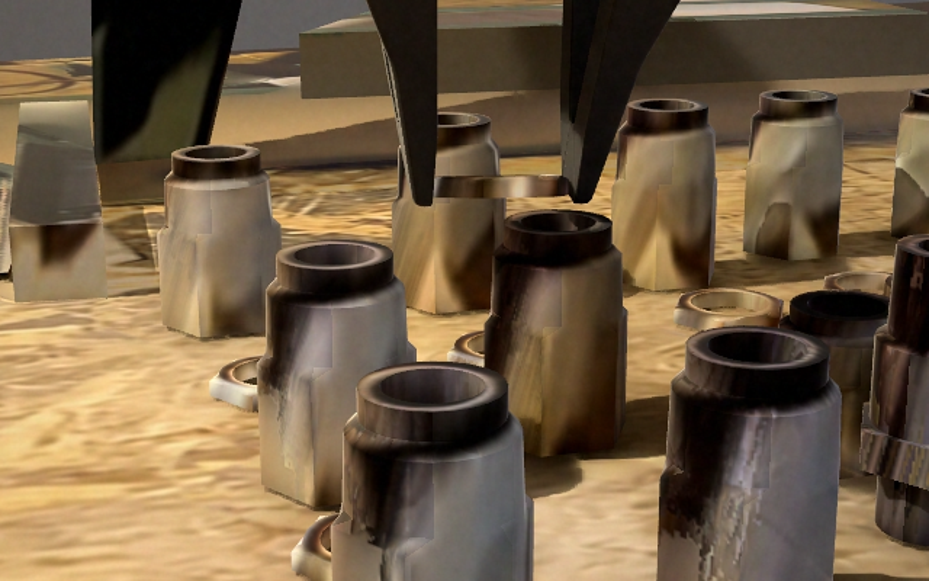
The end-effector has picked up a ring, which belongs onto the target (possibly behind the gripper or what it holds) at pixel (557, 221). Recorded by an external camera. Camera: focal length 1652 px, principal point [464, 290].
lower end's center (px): [499, 196]
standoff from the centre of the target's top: 4.1 mm
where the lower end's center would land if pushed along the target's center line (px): [499, 216]
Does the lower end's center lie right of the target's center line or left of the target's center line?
left
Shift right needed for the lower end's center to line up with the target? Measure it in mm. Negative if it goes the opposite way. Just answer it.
11.3
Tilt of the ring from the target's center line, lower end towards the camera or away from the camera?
towards
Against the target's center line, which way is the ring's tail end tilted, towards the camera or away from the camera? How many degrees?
12 degrees away
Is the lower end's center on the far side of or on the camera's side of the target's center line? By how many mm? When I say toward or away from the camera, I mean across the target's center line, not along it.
4.0 mm to the far side
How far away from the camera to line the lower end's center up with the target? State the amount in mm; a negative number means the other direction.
-4.0
